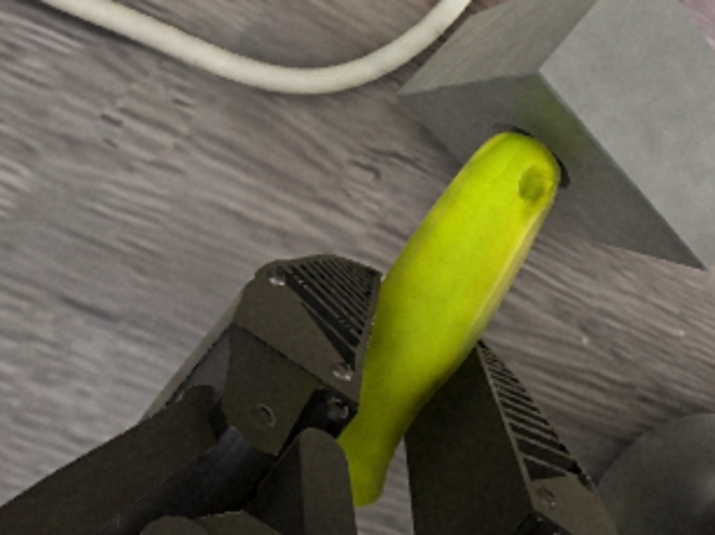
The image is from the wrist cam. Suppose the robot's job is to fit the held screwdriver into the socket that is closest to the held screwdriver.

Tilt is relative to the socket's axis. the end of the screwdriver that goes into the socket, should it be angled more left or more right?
right
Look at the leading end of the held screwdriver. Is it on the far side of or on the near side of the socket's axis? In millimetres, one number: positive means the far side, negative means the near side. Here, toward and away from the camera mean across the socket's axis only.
-11.3
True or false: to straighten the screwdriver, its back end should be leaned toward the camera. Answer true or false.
true
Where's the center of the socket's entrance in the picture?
[530, 156]
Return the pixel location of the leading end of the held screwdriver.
[534, 144]
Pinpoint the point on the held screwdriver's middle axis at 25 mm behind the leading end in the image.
[483, 225]
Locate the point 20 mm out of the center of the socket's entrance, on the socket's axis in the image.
[486, 211]
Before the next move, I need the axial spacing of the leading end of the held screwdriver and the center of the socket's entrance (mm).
0.7
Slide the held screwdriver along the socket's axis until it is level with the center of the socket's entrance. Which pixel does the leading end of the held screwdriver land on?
[536, 142]
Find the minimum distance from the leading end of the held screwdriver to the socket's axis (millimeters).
11.3
